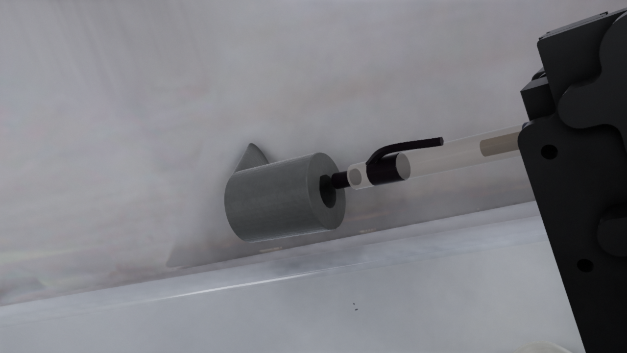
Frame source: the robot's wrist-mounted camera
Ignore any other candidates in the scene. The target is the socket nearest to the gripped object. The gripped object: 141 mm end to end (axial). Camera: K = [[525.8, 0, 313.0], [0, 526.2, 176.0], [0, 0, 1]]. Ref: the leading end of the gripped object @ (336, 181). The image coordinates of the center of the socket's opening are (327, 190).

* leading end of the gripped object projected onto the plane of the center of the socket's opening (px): (329, 182)
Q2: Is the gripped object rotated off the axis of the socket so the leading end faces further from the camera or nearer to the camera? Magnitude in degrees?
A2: further, 11°
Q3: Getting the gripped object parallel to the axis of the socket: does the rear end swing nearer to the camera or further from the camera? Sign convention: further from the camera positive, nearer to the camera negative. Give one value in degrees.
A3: 11
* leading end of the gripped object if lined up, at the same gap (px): (334, 189)
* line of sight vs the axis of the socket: 63°
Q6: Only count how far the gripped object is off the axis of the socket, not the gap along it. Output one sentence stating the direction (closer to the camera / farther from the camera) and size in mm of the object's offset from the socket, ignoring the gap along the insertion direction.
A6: The object is 3.2 mm farther from the camera.
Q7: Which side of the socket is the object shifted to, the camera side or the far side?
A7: The far side, 3.2 mm.
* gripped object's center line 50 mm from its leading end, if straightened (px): (449, 157)
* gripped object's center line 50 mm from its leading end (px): (440, 158)
